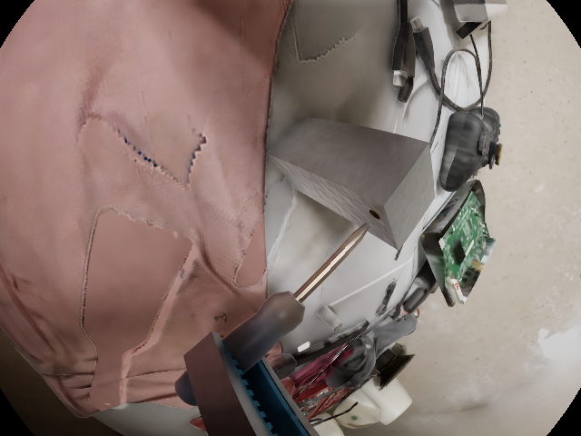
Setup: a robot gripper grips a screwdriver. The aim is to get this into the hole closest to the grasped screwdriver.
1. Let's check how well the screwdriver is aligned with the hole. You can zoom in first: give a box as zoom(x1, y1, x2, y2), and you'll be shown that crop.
zoom(320, 200, 420, 300)
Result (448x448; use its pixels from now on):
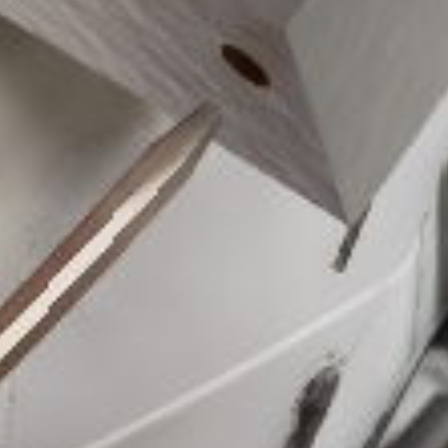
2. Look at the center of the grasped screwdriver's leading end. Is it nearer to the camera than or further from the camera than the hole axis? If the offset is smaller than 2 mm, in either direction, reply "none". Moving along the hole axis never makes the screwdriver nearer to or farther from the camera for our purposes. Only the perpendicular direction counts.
further
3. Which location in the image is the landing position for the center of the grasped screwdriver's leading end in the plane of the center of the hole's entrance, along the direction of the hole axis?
x=228, y=94
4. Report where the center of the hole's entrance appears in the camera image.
x=245, y=66
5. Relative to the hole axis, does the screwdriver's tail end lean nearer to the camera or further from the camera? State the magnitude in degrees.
nearer, 2°
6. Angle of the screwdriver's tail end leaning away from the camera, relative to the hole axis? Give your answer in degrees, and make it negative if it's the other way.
-2
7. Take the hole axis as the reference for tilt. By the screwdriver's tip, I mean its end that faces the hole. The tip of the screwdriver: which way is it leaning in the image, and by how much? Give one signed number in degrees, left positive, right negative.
-2°
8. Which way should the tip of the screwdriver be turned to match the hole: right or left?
Left
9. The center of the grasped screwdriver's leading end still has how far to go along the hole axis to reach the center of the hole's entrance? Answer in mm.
1.4 mm
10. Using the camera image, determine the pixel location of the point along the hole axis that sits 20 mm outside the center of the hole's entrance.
x=69, y=280
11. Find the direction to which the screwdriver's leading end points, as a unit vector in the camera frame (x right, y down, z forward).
[0.70, -0.71, 0.09]
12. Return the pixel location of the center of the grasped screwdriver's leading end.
x=217, y=107
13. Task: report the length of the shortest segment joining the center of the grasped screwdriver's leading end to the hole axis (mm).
8.1 mm
